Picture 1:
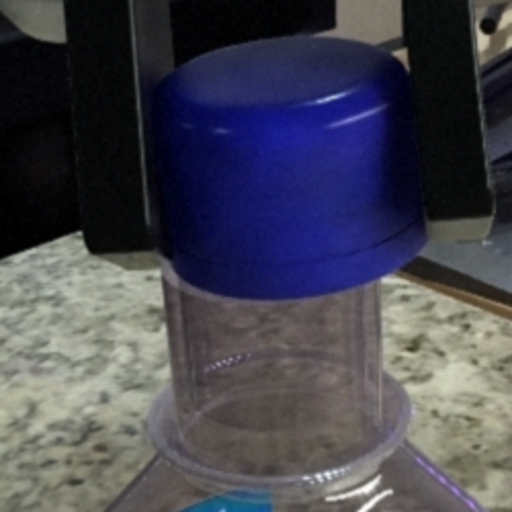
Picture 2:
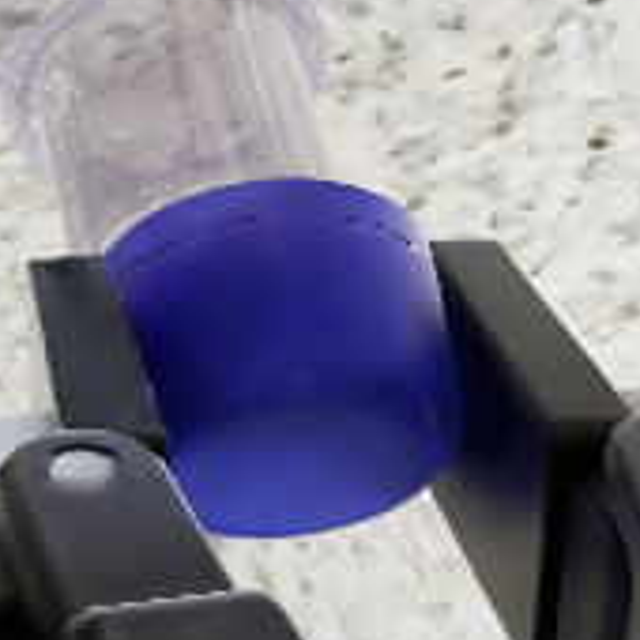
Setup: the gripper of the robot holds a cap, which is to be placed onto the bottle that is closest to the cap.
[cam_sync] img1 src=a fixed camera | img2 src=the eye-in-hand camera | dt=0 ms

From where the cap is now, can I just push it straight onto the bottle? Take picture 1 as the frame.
Not yet. Tilt the cap's tail end 5° to the right, pivoting on its leading end. Move the cap 0.35 cm to the left and 0.12 cm away from the viewer. Then guide it straight on.
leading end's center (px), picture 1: (301, 240)
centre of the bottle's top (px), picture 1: (271, 256)
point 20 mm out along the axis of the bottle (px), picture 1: (260, 87)
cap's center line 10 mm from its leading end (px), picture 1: (289, 157)
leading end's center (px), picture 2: (257, 277)
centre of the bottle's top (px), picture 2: (212, 254)
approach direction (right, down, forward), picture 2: [-0.11, -0.78, 0.61]
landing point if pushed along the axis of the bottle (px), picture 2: (251, 256)
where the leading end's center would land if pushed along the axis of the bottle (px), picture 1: (302, 259)
